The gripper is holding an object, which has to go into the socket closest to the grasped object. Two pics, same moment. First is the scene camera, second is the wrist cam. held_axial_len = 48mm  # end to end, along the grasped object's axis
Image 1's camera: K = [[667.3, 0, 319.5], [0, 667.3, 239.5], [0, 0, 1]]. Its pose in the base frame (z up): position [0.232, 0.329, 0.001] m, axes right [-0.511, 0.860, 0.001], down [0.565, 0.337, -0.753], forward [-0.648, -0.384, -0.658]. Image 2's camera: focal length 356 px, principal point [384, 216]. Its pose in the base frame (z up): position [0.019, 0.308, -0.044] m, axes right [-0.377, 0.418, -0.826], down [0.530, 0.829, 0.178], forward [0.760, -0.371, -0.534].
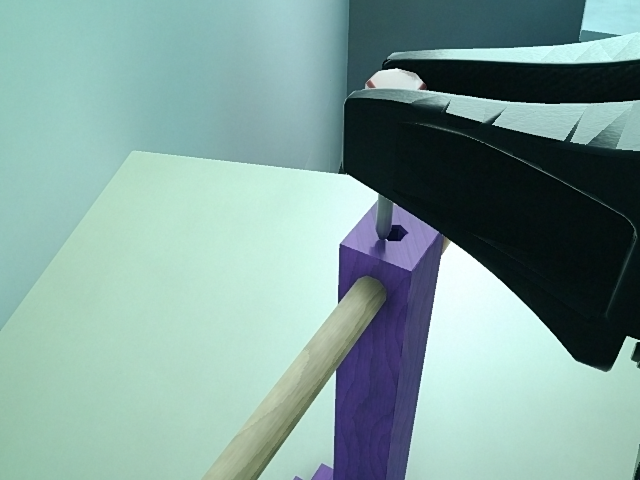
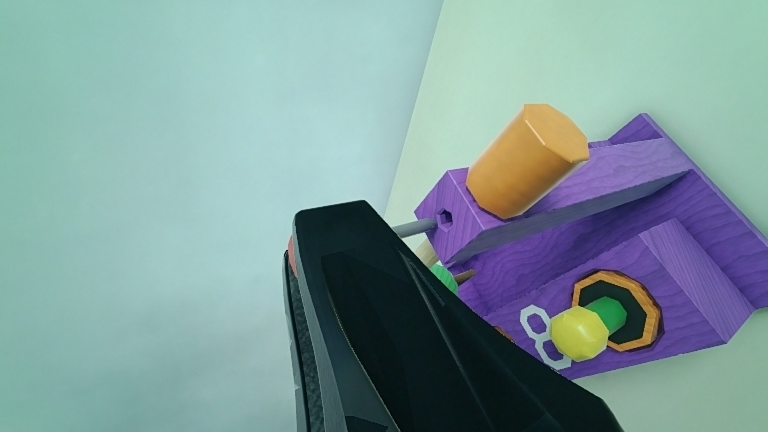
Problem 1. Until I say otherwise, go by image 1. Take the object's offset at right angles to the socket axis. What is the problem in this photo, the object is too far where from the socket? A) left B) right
A
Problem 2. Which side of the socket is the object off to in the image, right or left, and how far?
Left, 3 mm
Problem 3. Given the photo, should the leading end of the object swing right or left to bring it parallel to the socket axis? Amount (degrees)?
0.3° right
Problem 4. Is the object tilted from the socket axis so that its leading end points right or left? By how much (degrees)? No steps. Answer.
0.3° left
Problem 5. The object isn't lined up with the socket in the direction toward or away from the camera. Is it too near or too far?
Too near
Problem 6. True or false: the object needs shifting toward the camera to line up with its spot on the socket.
False
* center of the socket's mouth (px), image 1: [393, 232]
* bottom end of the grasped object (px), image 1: [382, 238]
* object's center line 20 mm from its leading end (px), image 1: [387, 179]
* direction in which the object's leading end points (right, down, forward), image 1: [-0.01, 0.75, 0.66]
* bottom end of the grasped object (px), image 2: [434, 222]
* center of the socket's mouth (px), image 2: [444, 220]
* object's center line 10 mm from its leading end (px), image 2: [411, 229]
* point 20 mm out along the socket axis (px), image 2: [393, 232]
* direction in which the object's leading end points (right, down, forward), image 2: [0.83, -0.19, 0.53]
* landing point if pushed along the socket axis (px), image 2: [435, 222]
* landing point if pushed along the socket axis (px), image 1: [382, 239]
